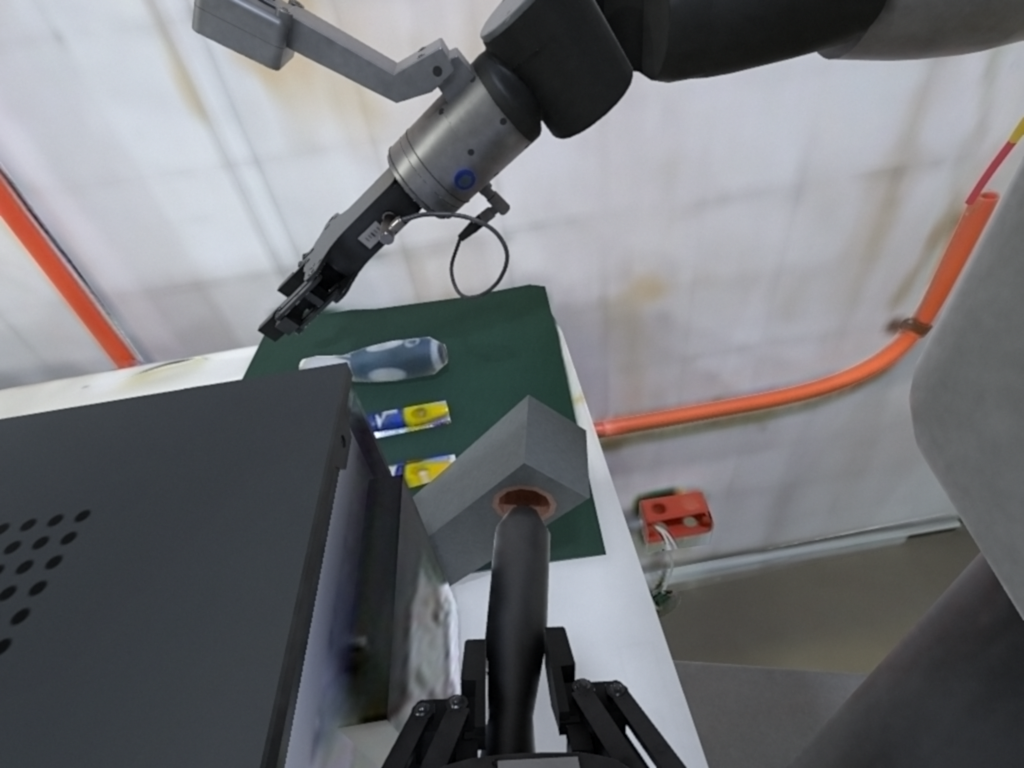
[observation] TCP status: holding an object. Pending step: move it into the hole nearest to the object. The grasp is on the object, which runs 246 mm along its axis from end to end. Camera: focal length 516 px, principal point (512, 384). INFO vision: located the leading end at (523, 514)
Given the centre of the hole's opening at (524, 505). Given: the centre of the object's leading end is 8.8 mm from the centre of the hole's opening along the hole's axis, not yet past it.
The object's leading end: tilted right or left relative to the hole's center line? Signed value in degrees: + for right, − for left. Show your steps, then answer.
Leading end at (523, 514)
50 mm back along its center line: (516, 629)
If it were straight, that would be at (516, 629)
The difference has a component of 0.2 px left
At about 2.69 px/mm, that's 0.2 / 2.69 = 0.1 mm
Its tail end leans asin(0.1 / 50) = 0° that way
Final answer: 0

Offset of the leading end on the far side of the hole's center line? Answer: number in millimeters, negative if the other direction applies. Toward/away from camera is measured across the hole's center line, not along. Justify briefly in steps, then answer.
Leading end at (523, 514), hole at (524, 505)
Gap along the axis ≈ 8.8 mm
Pushed straight in, it lands at (524, 498)
Its miss has a component of 7.0 px towards the camera
Scale that way ≈ 1.29 px/mm
Offset = 7.0 / 1.29 = 5.4 mm
Final answer: -5.4
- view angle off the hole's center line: 55 degrees
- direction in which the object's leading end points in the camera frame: [0.07, -0.66, 0.75]
